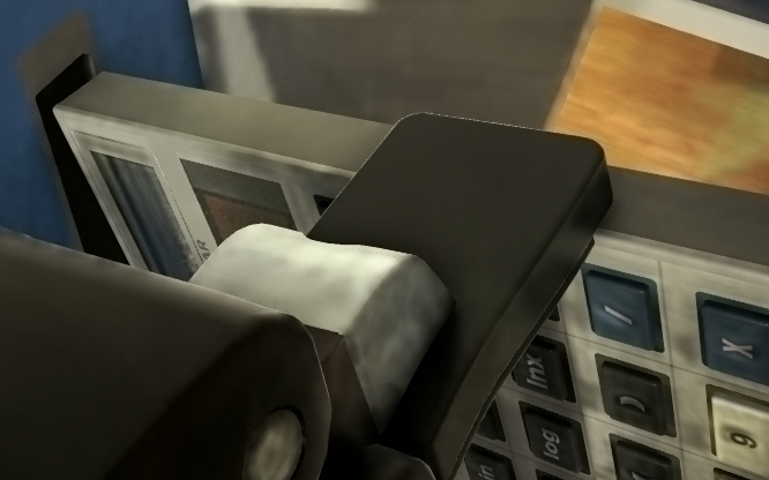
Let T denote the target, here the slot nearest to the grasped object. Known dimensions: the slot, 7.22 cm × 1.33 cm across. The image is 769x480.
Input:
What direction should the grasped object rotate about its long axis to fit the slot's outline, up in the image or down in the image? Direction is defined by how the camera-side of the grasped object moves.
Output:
up

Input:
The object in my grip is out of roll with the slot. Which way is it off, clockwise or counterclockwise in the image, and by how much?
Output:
Counterclockwise, by 2°.

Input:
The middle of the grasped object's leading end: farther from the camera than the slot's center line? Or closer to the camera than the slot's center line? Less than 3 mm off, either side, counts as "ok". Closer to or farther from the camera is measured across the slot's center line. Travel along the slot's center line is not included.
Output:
ok

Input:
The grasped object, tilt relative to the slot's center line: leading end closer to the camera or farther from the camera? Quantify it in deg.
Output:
14° farther

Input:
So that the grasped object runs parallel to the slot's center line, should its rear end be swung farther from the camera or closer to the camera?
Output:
farther

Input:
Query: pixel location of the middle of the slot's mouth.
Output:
(112, 241)

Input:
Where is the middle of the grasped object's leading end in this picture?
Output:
(159, 258)

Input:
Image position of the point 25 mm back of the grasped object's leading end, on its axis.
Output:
(278, 300)

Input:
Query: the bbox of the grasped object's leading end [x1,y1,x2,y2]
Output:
[49, 63, 243, 420]

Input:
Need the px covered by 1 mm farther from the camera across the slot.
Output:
3.1

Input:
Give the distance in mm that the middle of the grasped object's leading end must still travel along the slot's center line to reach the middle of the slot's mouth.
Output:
9.6 mm

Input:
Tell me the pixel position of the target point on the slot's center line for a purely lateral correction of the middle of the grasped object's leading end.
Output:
(160, 257)

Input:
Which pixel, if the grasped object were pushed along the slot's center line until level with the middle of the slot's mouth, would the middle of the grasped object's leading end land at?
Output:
(110, 242)
